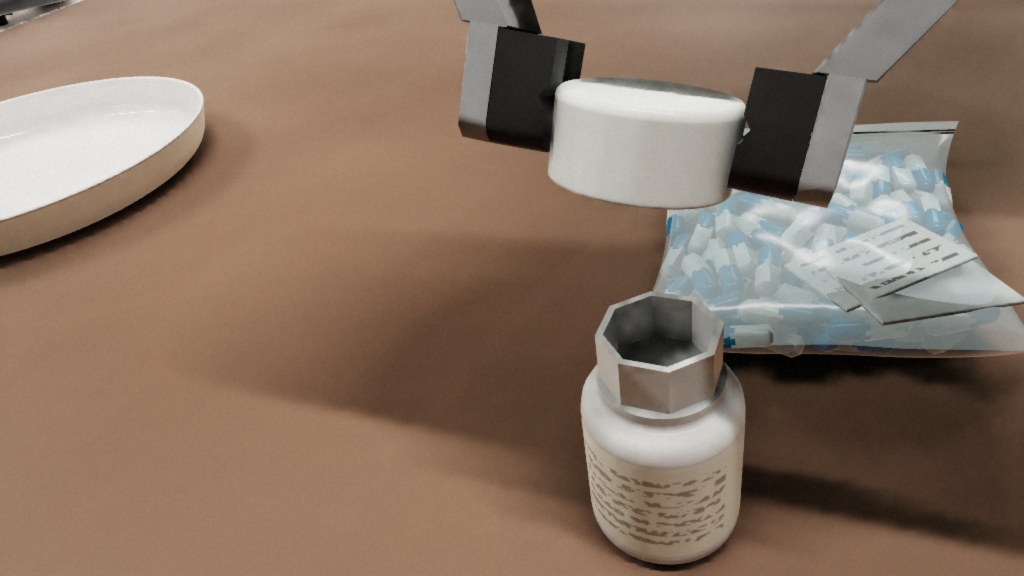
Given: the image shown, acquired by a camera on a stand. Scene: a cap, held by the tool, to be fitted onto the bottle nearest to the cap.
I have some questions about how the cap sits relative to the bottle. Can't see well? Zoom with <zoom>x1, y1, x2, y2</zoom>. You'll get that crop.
<zoom>410, 0, 920, 510</zoom>
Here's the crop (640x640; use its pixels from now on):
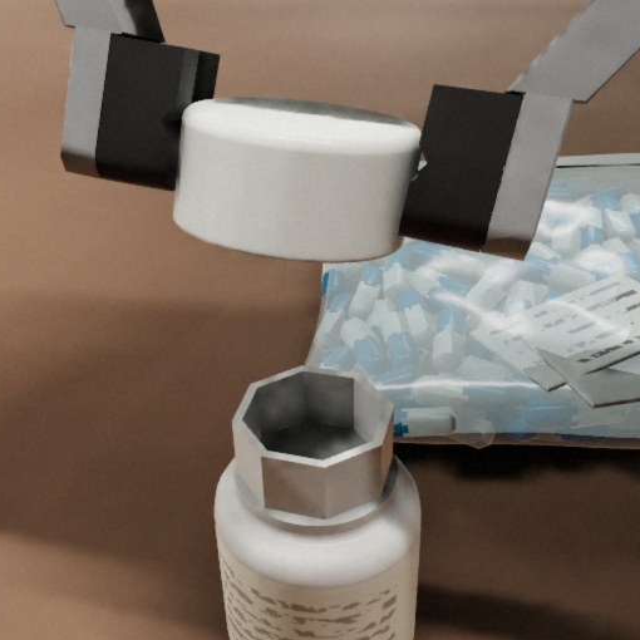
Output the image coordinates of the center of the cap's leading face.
[286, 227]
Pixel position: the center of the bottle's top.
[312, 413]
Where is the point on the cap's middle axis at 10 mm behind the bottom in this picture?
[297, 150]
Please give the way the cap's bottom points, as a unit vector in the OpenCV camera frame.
[-0.07, 0.91, 0.41]
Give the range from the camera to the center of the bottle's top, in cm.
14.3 cm
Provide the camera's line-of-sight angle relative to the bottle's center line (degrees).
50 deg
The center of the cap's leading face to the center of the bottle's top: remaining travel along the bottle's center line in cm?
3.31 cm
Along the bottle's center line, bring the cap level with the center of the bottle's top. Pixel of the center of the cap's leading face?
[294, 423]
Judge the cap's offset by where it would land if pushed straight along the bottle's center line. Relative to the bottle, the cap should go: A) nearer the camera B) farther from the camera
B
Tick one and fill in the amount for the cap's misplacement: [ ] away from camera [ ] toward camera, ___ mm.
Toward camera, 2.2 mm
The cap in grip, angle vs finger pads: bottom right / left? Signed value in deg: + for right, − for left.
2
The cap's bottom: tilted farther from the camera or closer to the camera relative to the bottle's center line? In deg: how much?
closer, 13 deg
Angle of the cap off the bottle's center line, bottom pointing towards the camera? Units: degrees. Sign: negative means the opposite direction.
13
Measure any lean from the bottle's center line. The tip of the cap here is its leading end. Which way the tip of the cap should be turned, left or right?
It should be turned to the right.
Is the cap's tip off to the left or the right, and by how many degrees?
The left, 10°
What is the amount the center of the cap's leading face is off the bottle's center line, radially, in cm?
0.35 cm
